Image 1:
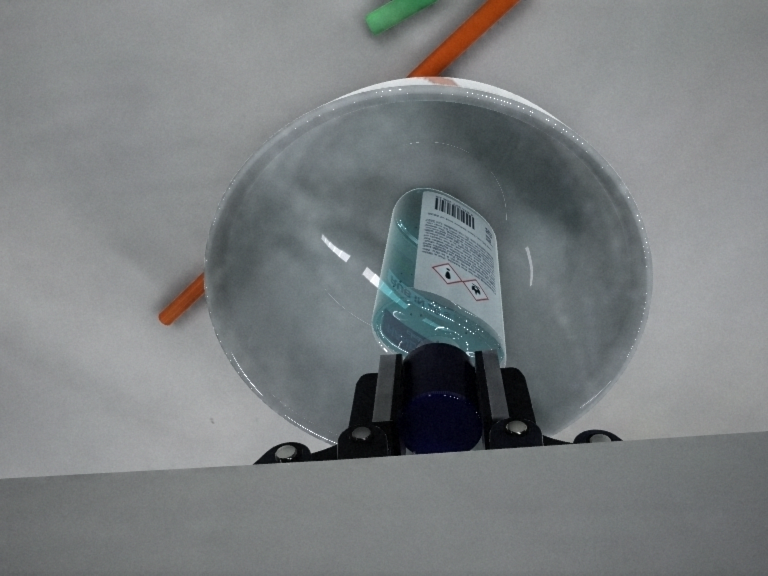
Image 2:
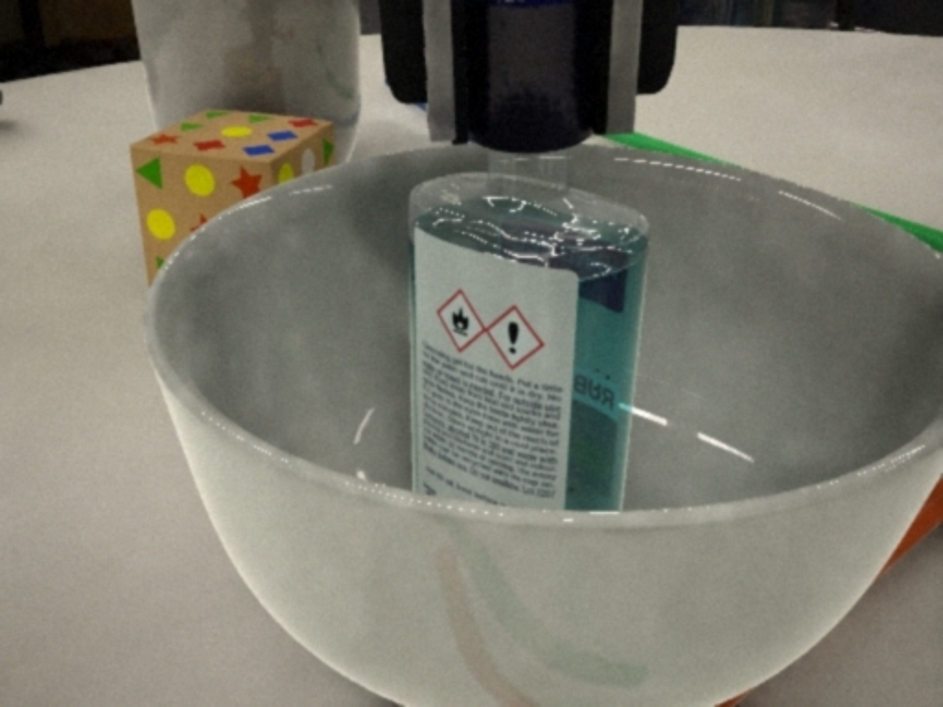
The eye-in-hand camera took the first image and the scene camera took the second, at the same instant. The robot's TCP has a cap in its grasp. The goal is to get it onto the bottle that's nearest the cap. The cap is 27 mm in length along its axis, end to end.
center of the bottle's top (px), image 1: [439, 354]
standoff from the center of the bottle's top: 12 mm
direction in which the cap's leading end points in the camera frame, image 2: [0.05, 0.82, 0.57]
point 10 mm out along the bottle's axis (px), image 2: [528, 135]
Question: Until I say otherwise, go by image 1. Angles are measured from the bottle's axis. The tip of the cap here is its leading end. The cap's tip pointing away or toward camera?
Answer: away
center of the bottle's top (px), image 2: [526, 186]
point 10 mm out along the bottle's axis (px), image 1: [438, 374]
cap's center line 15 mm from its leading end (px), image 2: [529, 46]
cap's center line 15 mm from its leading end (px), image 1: [438, 403]
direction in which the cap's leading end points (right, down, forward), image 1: [0.04, -0.47, 0.88]
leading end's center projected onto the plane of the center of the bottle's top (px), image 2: [527, 189]
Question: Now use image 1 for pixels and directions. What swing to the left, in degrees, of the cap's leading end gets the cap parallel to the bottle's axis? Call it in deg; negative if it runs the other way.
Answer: -3
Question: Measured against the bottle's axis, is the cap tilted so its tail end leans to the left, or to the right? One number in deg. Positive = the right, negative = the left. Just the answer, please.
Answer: 3
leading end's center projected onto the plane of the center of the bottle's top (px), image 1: [438, 350]
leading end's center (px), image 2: [530, 127]
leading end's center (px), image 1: [437, 373]
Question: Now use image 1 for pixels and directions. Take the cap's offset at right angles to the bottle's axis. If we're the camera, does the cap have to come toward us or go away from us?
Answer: away from us
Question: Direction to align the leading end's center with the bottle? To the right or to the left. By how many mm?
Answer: 0 mm
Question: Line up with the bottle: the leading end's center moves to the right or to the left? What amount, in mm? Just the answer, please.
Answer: 0 mm
